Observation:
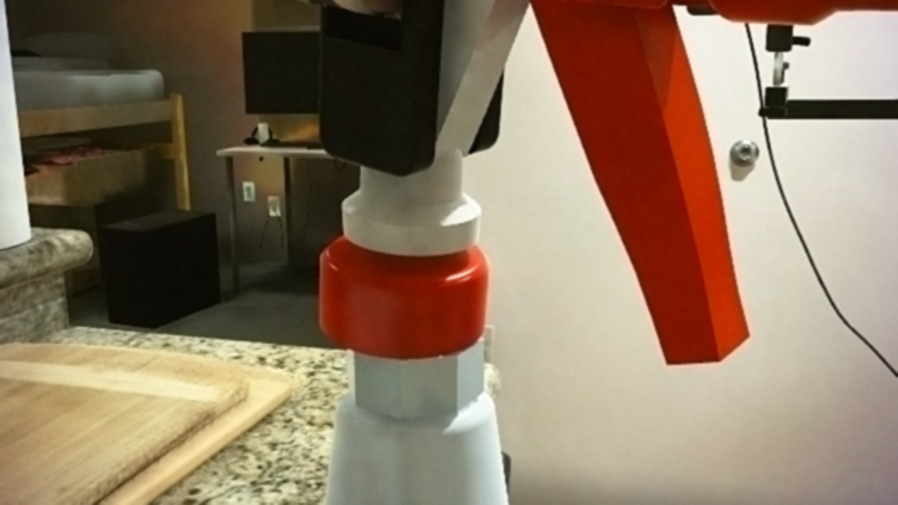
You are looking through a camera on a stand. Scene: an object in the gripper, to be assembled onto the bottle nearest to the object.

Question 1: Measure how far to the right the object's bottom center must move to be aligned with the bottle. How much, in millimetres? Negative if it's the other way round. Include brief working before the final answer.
Bottom at (402, 320), bottle at (414, 336)
Gap along the axis ≈ 2.6 mm
Pushed straight on, it lands at (403, 332)
Its miss has a component of 11.5 px to the left
Scale that way ≈ 5.02 px/mm
Offset = 11.5 / 5.02 = 2.3 mm
=> 2.3

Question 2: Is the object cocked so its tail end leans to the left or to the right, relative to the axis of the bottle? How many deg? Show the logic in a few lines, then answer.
Bottom at (402, 320)
20 mm back along its center line: (406, 225)
If it were straight, that would be at (401, 221)
The difference has a component of 5.2 px to the right
At about 5.18 px/mm, that's 5.2 / 5.18 = 1.0 mm
Its tail end leans asin(1.0 / 20) = 3° that way, so its bottom points to the left
=> Right, 3°

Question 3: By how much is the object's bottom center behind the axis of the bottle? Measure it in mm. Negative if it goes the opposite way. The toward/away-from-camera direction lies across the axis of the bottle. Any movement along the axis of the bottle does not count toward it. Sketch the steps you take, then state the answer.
Bottom at (402, 320), bottle at (414, 336)
Gap along the axis ≈ 2.6 mm
Pushed straight on, it lands at (403, 332)
Its miss has a component of 4.1 px away from the viewer
Scale that way ≈ 1.59 px/mm
Offset = 4.1 / 1.59 = 2.6 mm
=> 2.6

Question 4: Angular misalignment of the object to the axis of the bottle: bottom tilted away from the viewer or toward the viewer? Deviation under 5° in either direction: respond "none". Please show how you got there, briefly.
If it were straight, the object would be seen about 73° from end-on
It's seen about 64° from end-on
Its tail end leans 73 - 64 = 9° toward the viewer, so its bottom points away from the viewer
=> Away

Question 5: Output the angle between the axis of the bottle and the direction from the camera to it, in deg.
71°

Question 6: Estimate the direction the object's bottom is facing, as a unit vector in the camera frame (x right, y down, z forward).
[-0.05, 0.93, 0.36]

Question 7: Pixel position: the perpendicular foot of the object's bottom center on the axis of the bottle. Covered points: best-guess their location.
(414, 323)

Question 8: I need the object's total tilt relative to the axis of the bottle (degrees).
9°
